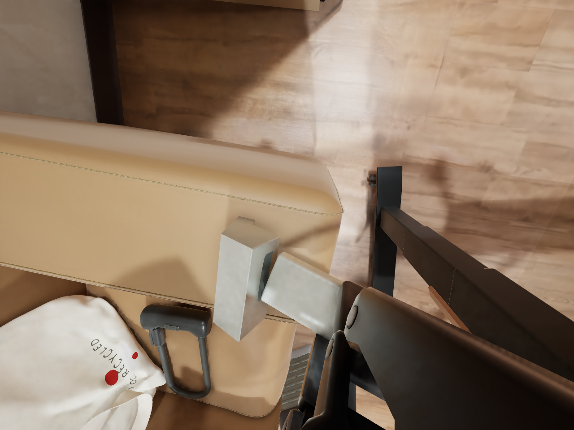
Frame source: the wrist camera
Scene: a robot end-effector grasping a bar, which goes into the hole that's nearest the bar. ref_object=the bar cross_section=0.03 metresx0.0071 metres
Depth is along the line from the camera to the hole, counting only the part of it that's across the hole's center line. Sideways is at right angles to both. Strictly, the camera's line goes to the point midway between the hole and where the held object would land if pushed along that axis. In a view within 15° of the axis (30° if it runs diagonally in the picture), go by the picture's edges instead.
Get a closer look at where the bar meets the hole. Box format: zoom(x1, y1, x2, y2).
zoom(250, 220, 380, 350)
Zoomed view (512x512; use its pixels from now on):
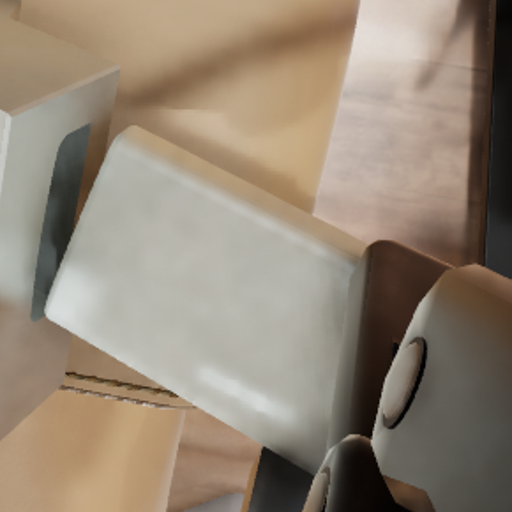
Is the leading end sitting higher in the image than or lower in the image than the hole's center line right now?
Higher
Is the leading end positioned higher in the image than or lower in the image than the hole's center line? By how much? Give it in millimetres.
Higher, 2.3 mm
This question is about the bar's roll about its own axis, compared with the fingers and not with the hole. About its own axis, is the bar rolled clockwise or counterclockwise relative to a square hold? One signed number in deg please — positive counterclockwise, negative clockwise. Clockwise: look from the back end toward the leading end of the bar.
-8
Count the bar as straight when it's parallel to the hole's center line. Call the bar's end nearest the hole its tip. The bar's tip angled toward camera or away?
toward
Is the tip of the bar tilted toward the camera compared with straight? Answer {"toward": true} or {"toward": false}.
{"toward": true}
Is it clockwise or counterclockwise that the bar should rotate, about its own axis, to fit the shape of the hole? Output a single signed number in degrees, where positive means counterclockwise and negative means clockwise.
10
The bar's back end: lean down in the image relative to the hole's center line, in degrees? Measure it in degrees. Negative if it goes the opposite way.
0
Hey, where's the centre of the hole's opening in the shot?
(58, 227)
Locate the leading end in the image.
(82, 220)
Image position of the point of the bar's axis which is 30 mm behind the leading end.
(277, 328)
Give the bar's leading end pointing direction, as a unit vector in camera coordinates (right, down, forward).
[-0.88, -0.41, 0.24]
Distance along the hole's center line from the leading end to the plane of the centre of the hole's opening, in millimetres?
3.0 mm
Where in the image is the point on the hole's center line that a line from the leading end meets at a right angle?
(75, 236)
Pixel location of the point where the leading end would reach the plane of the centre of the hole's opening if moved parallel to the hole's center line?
(65, 211)
